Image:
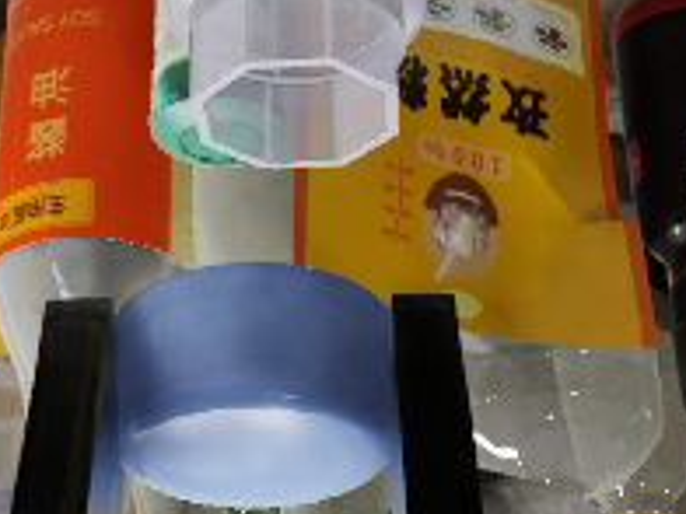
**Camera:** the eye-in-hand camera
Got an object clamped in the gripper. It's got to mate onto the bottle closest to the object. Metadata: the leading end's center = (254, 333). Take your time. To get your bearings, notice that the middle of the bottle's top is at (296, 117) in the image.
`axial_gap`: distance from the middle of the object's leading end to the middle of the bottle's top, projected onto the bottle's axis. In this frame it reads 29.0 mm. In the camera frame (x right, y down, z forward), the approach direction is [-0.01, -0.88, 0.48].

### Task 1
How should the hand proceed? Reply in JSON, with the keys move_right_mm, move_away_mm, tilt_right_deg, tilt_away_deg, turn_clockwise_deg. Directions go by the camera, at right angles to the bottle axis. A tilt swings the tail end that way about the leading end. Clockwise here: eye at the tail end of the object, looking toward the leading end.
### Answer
{"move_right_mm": 5.1, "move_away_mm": 0.2, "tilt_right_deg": 0, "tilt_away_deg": 5, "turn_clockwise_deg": 0}
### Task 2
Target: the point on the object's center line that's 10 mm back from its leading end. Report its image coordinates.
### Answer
(254, 413)
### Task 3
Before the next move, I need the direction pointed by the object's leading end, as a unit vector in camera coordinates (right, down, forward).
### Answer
[-0.01, -0.84, 0.55]
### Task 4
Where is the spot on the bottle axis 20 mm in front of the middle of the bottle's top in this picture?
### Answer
(298, 263)
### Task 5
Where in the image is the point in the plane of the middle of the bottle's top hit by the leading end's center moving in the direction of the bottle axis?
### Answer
(254, 116)
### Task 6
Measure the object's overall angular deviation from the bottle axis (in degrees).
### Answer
5
